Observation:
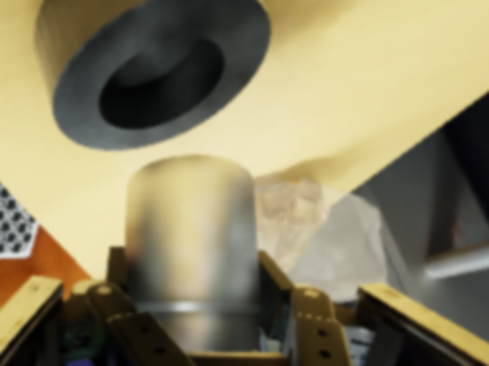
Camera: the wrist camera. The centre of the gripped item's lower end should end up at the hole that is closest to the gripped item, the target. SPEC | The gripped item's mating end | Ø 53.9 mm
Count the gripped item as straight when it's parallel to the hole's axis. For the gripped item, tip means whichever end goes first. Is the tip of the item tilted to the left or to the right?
The tip is tilted to the right.

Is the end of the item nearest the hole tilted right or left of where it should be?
right

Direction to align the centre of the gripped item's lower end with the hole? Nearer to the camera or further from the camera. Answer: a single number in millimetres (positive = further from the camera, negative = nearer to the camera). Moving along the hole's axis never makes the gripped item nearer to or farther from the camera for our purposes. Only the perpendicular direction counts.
-7.7

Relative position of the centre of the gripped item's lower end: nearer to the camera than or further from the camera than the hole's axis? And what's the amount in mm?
further, 7.7 mm
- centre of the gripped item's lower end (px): x=188, y=177
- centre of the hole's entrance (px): x=161, y=90
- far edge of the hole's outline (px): x=172, y=120
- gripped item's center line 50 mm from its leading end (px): x=190, y=293
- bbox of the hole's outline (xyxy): [99, 37, 224, 129]
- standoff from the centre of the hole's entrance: 38.0 mm
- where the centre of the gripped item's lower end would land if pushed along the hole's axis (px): x=160, y=101
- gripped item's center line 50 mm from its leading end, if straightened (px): x=229, y=287
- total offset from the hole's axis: 8.0 mm
